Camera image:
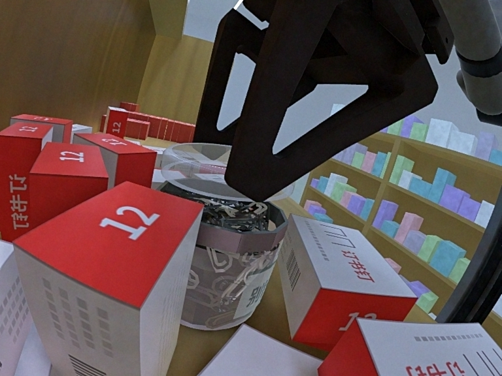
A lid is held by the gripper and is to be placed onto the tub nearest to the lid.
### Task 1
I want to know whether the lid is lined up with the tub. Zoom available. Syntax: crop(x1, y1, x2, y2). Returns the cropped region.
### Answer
crop(90, 110, 310, 330)
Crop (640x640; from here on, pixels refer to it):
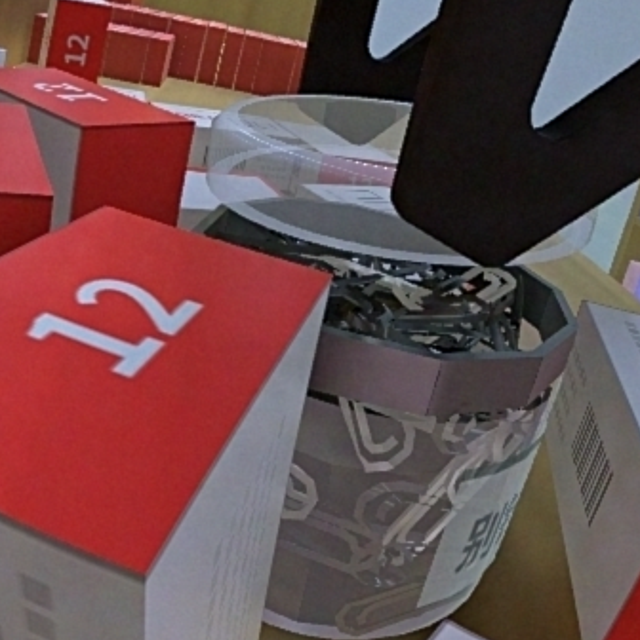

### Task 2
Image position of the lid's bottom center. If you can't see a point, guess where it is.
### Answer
(402,191)

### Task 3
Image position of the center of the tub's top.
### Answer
(389,262)

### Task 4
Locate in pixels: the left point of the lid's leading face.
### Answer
(216,162)

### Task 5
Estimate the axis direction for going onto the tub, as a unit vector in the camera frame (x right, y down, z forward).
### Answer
[-0.27, 0.93, 0.25]

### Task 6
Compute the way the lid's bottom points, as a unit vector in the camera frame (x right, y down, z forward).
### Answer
[-0.17, 0.94, 0.29]

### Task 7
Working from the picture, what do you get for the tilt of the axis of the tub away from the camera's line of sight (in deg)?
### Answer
71°

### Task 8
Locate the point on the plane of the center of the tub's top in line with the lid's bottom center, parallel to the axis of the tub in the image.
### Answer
(392,228)

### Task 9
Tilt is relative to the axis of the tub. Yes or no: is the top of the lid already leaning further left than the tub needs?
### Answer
yes

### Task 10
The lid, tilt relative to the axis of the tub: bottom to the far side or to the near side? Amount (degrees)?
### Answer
far side, 2°

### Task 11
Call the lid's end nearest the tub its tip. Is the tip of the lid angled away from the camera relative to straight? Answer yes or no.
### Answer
yes

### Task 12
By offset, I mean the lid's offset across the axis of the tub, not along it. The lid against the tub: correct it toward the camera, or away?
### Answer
toward the camera

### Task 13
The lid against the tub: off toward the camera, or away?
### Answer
away

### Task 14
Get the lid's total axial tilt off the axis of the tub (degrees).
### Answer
6°
